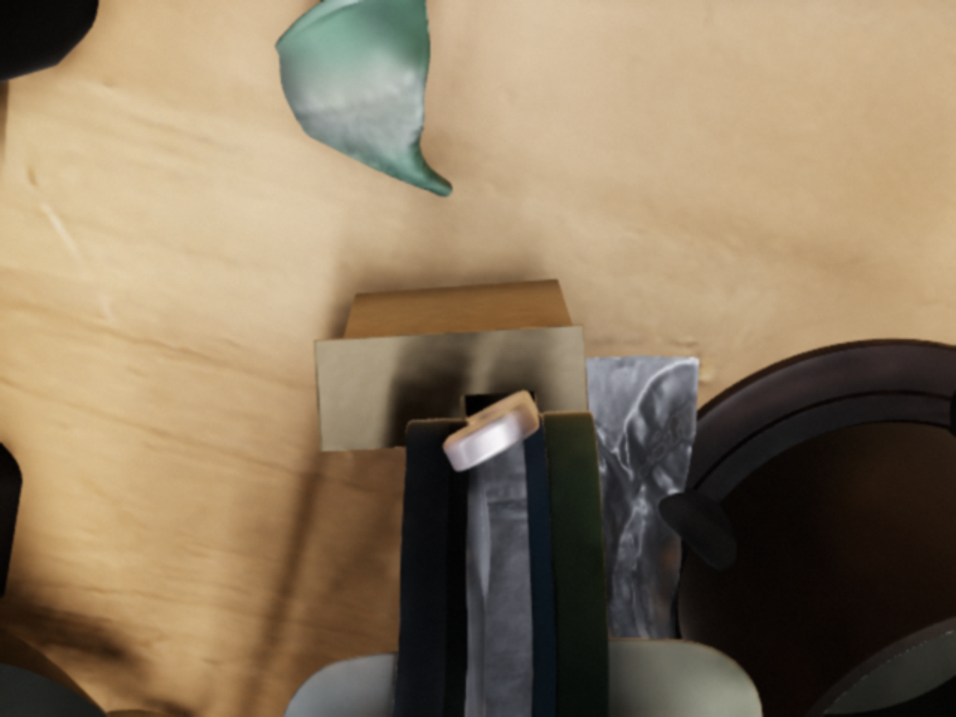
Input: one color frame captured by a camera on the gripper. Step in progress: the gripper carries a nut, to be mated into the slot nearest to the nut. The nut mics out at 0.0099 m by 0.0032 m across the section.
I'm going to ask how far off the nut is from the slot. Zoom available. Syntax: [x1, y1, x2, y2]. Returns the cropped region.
[420, 310, 580, 470]
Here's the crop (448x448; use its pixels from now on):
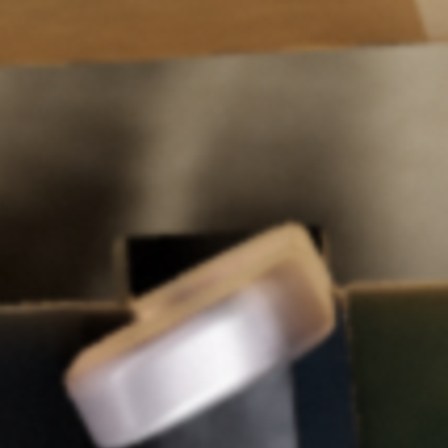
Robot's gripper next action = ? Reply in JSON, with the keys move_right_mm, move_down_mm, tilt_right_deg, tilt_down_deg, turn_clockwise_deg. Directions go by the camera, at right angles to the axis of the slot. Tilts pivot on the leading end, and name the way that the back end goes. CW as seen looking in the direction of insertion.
{"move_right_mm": -0.2, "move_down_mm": 0.4, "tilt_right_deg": 1, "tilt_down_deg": -1, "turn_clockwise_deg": 25}
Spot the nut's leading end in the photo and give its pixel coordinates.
(217, 297)
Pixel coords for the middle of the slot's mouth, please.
(220, 273)
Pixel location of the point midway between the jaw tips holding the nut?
(235, 397)
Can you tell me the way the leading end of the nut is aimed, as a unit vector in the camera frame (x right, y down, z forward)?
[0.05, -0.04, 1.00]
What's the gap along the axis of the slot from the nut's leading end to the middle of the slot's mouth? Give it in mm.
Hard to tell from nearly end-on: probably 12 to 27 mm. A side view would settle it.
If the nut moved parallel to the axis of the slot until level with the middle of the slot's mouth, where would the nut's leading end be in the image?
(224, 266)
